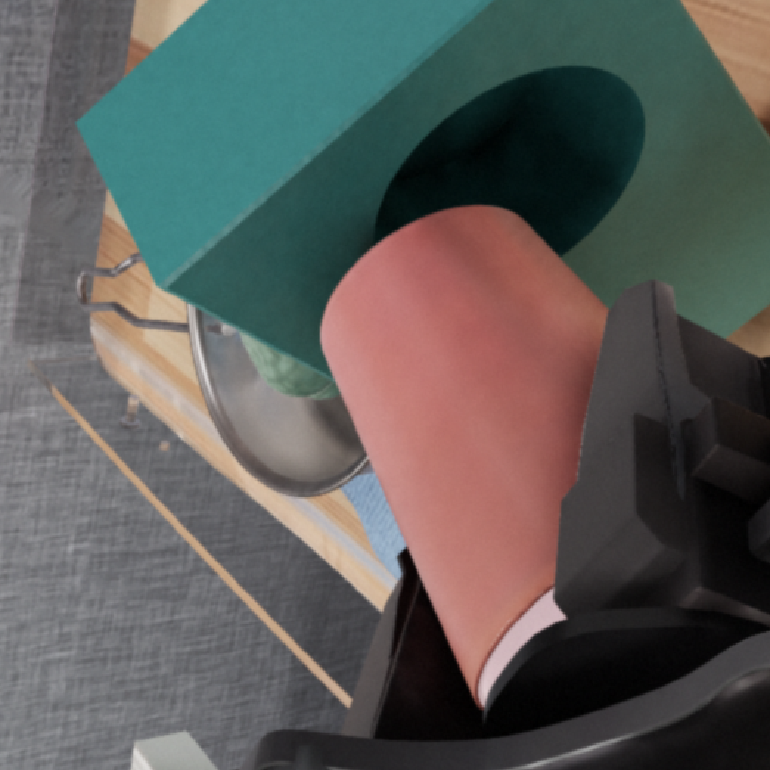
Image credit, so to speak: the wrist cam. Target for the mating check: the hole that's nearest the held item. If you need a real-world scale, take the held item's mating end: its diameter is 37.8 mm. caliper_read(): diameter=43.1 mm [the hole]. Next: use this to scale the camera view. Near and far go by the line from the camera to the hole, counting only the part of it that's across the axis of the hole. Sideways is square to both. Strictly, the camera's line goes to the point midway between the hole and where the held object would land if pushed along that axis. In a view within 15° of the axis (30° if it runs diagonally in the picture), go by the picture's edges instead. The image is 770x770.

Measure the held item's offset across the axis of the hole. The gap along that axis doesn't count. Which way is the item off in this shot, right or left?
It's off to the left.

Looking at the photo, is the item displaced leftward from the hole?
Yes

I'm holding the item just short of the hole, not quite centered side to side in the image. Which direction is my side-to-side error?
Leftward.
